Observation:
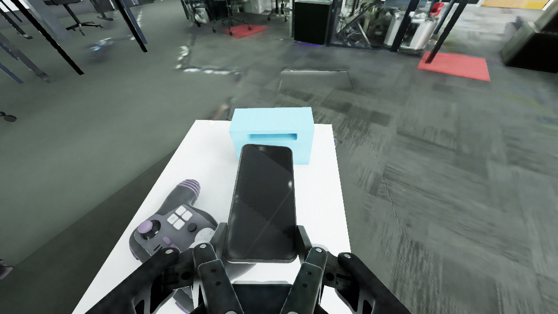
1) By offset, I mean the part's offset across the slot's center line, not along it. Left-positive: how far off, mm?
6 mm

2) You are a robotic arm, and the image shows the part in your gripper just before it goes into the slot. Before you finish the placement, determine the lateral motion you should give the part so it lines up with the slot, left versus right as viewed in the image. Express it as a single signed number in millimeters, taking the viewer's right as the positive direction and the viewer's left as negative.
+6 mm

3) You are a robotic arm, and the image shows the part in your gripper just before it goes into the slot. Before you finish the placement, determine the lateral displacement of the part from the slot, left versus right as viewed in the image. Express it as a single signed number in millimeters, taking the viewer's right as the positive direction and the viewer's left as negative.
-6 mm

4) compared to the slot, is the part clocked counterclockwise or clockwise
clockwise

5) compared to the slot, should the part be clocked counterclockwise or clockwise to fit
counterclockwise

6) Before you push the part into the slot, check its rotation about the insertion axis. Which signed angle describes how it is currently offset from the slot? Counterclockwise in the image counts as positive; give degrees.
-8°
